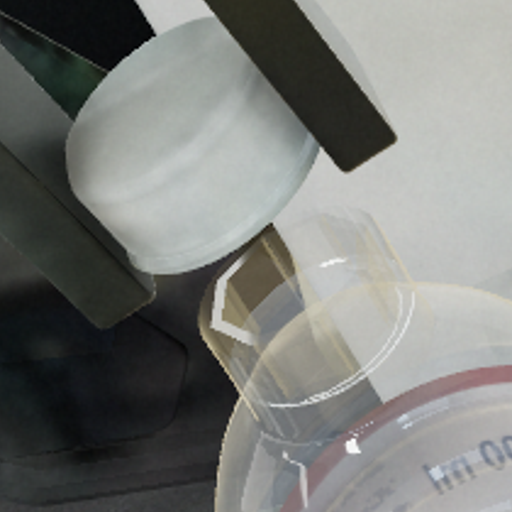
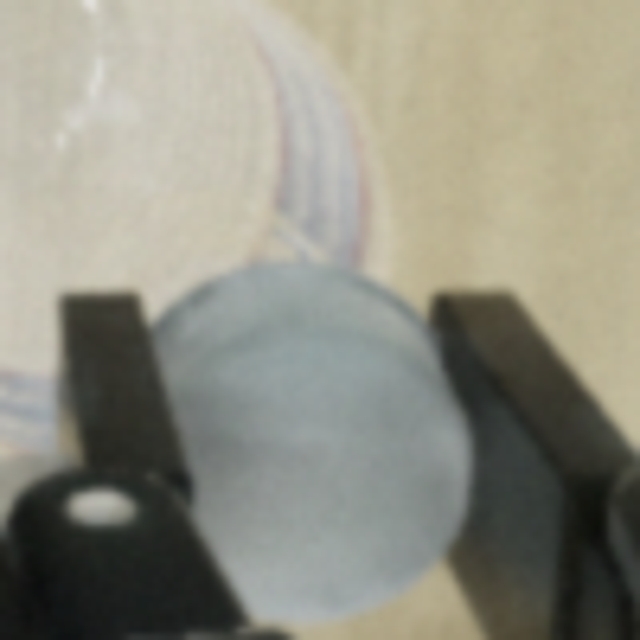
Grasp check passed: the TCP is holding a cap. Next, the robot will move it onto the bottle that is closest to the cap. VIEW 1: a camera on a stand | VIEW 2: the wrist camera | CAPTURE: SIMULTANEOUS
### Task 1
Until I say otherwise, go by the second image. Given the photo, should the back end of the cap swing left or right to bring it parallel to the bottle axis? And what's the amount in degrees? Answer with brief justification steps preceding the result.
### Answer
Leading end at (284, 415)
10 mm back along its center line: (305, 471)
If it were straight, that would be at (321, 457)
The difference has a component of 14.5 px left
At about 11.95 px/mm, that's 14.5 / 11.95 = 1.2 mm
Its back end leans asin(1.2 / 10) = 7° that way, so its leading end points right
Final answer: Right, 7°
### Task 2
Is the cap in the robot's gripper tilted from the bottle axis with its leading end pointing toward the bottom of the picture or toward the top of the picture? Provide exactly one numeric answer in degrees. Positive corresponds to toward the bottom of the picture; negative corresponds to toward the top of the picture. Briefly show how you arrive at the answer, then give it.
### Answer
Leading end at (284, 415)
10 mm back along its center line: (305, 471)
If it were straight, that would be at (321, 457)
The difference has a component of 13.8 px toward the bottom of the picture
At about 11.65 px/mm, that's 13.8 / 11.65 = 1.2 mm
Its back end leans asin(1.2 / 10) = 7° that way, so its leading end points toward the top of the picture
Final answer: -7
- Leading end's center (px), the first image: (218, 169)
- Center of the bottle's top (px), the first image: (289, 275)
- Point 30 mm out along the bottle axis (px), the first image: (167, 81)
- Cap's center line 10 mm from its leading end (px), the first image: (167, 112)
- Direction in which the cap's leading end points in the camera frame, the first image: [0.55, 0.67, 0.50]
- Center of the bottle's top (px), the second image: (233, 352)
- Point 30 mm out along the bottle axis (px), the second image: (336, 467)
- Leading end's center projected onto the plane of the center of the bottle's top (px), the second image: (229, 353)
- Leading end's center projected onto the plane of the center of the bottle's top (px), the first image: (286, 277)
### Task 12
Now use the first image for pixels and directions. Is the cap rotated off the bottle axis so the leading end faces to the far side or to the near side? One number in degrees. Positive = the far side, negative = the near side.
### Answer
5
